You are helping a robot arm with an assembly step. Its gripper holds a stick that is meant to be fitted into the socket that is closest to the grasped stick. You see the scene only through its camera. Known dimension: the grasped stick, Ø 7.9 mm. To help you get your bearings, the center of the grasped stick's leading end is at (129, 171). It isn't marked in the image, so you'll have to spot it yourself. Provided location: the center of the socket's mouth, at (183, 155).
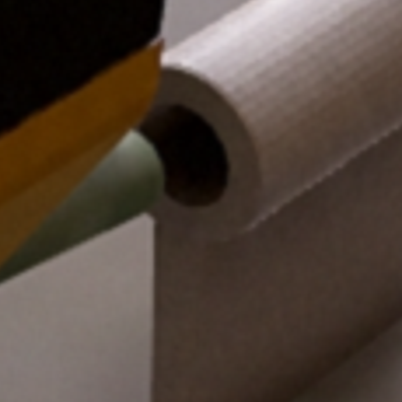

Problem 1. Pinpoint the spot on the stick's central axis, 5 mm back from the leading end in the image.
(94, 188)
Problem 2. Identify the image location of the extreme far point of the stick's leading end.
(102, 188)
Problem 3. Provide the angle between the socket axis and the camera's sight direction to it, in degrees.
46
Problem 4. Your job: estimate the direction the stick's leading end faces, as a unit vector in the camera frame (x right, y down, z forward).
[0.69, -0.36, 0.62]
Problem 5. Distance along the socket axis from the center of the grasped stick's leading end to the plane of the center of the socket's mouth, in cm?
0.8 cm
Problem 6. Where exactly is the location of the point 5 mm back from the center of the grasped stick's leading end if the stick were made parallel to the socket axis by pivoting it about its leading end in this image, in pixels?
(94, 193)
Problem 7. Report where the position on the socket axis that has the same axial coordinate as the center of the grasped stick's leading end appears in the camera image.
(129, 190)
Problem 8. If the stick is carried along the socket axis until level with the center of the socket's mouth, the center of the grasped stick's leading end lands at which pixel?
(183, 137)
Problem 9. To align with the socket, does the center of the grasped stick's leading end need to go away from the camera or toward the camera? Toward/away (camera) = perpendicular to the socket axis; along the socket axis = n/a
away
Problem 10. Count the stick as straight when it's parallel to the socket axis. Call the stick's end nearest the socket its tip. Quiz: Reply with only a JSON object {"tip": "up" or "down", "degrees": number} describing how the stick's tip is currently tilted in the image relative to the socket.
{"tip": "down", "degrees": 5}
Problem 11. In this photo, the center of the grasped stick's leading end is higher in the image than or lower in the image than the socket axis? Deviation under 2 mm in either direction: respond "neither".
neither
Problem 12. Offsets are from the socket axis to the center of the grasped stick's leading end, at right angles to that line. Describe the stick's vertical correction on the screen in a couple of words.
Move it down
